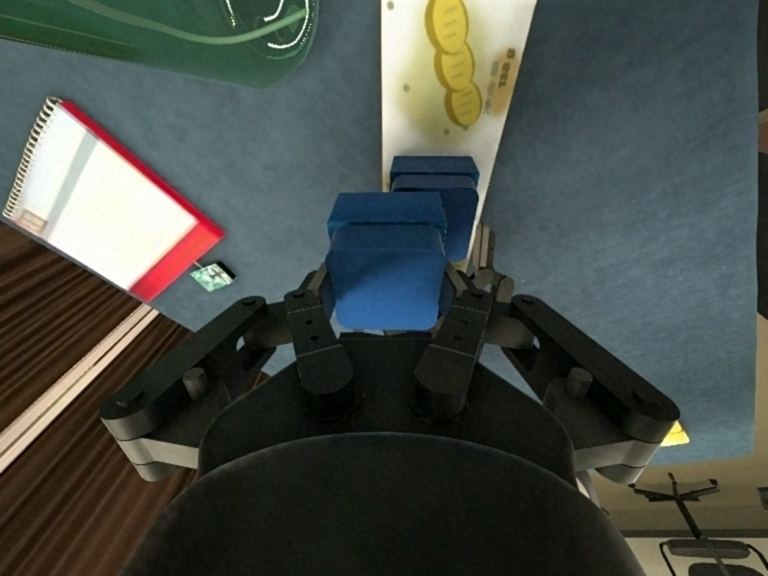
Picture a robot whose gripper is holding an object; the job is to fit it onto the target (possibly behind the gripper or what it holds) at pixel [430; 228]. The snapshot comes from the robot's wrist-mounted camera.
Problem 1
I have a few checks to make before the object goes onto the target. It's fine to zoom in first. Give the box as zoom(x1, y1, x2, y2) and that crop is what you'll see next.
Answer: zoom(220, 60, 530, 370)
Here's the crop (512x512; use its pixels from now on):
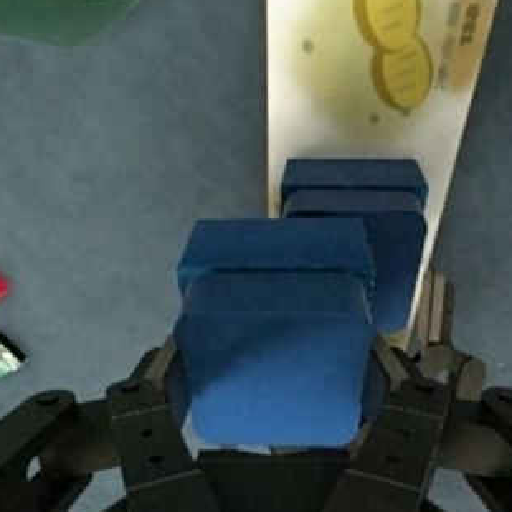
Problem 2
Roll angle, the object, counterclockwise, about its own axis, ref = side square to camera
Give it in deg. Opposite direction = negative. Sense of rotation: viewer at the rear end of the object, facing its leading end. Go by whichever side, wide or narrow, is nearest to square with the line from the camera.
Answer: 3
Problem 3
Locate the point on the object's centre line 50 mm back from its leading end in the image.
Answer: (275, 369)
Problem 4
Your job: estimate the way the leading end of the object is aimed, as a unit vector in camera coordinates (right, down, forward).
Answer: [0.04, -0.67, 0.74]
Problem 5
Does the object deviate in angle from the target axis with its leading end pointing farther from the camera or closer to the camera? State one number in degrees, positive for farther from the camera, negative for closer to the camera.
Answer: -1
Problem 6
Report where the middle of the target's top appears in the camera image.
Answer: (348, 277)
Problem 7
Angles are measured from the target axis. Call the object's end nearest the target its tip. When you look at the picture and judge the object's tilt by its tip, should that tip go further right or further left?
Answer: The tip should go further right.
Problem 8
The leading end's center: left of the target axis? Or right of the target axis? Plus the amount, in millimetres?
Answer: left, 29.4 mm
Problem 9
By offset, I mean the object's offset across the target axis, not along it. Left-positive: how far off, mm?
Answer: 29.4 mm
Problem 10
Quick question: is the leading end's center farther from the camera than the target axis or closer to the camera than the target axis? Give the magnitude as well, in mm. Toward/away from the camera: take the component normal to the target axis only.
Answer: farther, 2.0 mm
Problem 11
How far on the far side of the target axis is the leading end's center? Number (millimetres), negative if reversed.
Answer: 2.0
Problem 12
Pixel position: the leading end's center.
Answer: (278, 291)
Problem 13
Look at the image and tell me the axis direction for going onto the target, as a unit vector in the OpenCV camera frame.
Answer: [0.10, -0.66, 0.75]
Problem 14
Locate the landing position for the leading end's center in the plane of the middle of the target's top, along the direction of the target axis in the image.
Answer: (280, 279)
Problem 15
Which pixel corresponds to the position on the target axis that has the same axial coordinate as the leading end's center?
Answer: (348, 290)
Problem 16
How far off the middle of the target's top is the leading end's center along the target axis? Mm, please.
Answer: 10.8 mm
